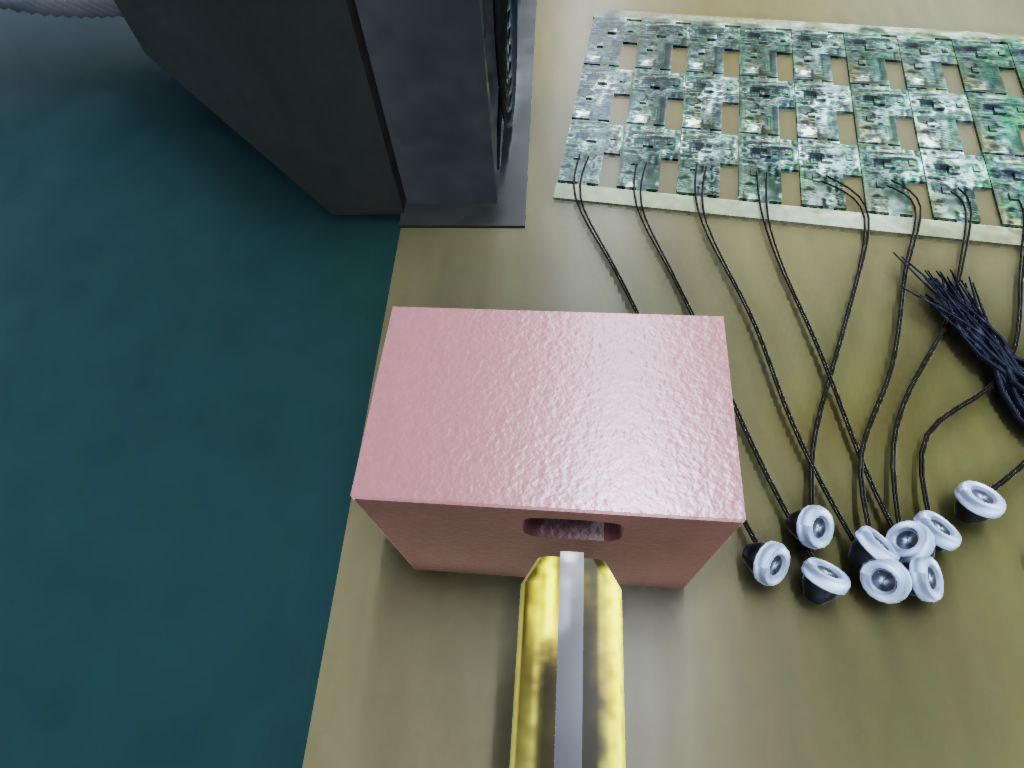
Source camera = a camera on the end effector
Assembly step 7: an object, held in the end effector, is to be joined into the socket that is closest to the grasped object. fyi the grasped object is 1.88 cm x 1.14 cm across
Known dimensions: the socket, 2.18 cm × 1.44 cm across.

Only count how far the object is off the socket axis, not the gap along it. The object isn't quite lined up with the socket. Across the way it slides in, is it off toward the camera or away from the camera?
toward
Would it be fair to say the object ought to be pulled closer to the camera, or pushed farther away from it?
pushed
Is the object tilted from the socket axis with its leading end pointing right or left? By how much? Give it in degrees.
1 degree left
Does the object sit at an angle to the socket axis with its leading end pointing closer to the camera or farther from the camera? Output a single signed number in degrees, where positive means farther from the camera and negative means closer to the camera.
1
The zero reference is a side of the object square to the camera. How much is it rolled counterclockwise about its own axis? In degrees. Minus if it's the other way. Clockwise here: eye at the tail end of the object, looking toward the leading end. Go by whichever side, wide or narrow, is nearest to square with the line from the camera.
-2
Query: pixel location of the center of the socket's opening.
(572,529)
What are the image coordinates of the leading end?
(571,559)
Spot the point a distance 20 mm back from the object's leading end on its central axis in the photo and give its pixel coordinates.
(568,672)
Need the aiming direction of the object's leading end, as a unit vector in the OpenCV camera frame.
[0.07, -0.86, 0.51]
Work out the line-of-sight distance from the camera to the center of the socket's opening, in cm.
13.5 cm
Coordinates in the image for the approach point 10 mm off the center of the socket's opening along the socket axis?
(570,576)
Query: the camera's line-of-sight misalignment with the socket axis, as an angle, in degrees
74
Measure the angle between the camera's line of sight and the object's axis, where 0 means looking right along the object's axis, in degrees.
75
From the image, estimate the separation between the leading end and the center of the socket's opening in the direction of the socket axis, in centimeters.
0.9
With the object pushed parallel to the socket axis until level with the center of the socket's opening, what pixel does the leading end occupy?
(572,515)
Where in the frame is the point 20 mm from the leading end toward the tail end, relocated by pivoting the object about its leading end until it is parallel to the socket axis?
(567,672)
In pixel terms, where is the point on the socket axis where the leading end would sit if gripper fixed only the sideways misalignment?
(570,571)
